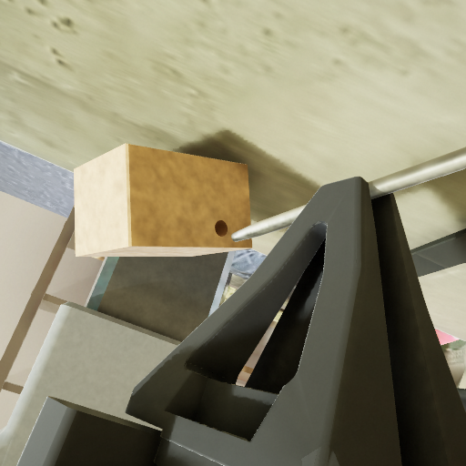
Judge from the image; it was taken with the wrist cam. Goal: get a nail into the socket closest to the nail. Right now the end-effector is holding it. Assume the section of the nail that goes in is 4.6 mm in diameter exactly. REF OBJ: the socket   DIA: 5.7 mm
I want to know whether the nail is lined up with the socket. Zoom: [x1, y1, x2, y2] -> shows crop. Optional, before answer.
[170, 180, 290, 300]
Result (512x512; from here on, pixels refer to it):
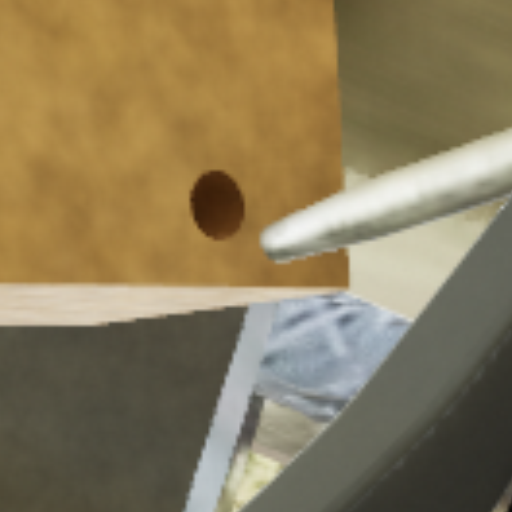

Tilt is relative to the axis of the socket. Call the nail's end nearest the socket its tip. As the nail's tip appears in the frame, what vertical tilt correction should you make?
Tip tilted up

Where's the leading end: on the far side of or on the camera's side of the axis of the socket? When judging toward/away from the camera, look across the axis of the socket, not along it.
Far side

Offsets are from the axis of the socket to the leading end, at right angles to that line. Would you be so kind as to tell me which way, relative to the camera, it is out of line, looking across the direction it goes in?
Away from the camera
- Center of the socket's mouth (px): (217, 205)
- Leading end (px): (276, 243)
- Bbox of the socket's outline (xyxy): [190, 170, 244, 240]
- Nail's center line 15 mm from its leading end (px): (400, 200)
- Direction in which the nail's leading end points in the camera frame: [-0.63, 0.23, 0.74]
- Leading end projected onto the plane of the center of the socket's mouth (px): (260, 245)
